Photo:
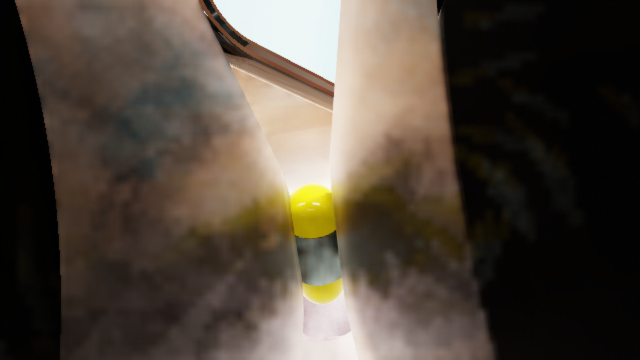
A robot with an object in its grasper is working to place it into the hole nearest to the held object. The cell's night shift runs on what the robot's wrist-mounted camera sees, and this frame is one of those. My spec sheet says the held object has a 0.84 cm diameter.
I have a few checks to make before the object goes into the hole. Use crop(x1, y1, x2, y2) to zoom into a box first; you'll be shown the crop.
crop(160, 120, 400, 360)
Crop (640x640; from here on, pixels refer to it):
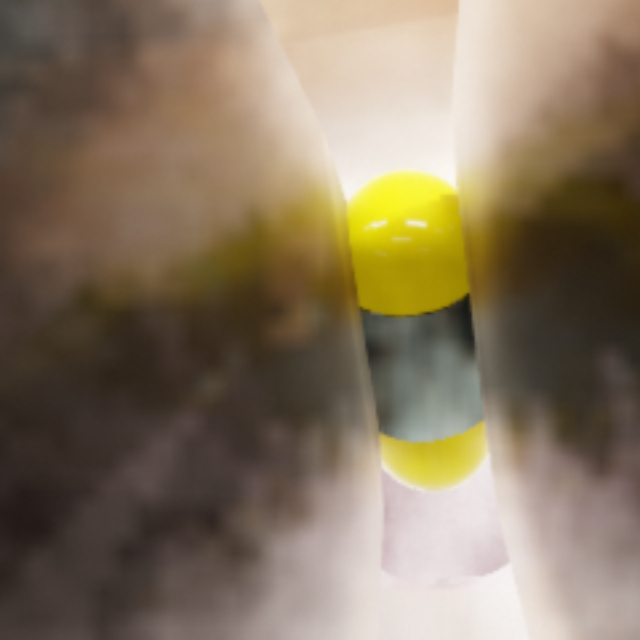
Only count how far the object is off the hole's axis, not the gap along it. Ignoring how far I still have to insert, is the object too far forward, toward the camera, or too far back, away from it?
It's too far forward.
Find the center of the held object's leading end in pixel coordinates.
[439, 475]
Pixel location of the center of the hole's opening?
[446, 509]
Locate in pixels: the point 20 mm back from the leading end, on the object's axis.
[402, 206]
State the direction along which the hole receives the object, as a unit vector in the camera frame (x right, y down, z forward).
[0.10, 0.86, 0.50]
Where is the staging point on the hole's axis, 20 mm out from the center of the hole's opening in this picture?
[416, 264]
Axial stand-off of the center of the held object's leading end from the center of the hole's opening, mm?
6.1 mm
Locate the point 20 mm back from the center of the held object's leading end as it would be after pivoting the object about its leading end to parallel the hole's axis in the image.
[406, 207]
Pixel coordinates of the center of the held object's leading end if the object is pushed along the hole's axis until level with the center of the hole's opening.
[447, 546]
